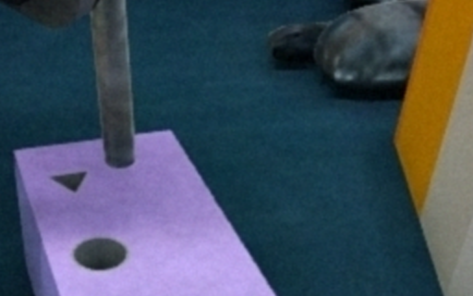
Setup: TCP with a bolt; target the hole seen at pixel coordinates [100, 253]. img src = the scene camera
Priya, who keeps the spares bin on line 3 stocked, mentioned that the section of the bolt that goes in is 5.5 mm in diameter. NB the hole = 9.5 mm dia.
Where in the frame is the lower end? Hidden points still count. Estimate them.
(120, 161)
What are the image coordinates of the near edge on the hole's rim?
(100, 270)
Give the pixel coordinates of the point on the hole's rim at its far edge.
(100, 238)
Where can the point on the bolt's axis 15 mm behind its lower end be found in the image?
(113, 80)
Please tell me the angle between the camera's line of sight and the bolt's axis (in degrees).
62 degrees
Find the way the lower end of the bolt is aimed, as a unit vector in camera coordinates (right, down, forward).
[0.04, 0.76, 0.65]
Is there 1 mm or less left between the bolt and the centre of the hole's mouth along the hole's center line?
no
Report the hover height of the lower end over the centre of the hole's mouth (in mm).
14.0 mm
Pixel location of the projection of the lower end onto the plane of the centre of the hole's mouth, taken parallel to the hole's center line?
(121, 226)
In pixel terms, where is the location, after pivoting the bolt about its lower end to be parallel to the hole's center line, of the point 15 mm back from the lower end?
(119, 81)
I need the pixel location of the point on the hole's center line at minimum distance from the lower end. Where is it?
(97, 187)
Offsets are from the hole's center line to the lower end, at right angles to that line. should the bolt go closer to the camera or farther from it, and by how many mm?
closer to the camera, 8.4 mm
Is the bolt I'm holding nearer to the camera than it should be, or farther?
It's farther than it should be.
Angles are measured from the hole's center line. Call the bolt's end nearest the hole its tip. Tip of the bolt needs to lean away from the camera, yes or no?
Yes
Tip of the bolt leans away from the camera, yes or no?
No
